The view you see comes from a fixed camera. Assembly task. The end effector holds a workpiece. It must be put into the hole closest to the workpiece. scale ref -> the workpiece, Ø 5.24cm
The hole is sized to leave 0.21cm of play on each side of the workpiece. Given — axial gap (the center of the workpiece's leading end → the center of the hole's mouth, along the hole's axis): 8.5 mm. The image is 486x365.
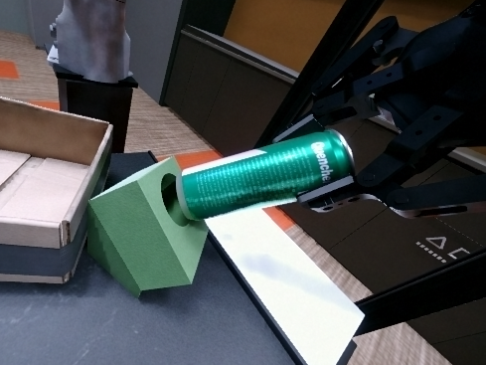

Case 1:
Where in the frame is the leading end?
(184, 196)

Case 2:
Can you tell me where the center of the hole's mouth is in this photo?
(177, 199)

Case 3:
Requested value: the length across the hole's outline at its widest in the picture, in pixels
56

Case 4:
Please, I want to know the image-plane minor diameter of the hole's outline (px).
25

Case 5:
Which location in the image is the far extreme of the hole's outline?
(187, 195)

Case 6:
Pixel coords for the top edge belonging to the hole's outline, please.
(168, 173)

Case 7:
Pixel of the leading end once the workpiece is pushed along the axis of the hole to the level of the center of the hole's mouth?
(177, 198)

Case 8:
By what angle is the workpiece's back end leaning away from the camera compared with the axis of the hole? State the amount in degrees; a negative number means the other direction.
8.5

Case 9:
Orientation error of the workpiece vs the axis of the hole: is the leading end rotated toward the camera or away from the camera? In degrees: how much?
8.5 degrees toward

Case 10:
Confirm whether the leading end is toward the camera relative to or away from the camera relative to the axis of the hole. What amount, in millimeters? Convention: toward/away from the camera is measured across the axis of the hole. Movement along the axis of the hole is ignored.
Unclear from this view: somewhere between 6.0 mm toward and 4.0 mm away. I'd look again from closer, or from another side.

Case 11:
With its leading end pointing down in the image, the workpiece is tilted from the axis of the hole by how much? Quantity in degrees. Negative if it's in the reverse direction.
-5.3
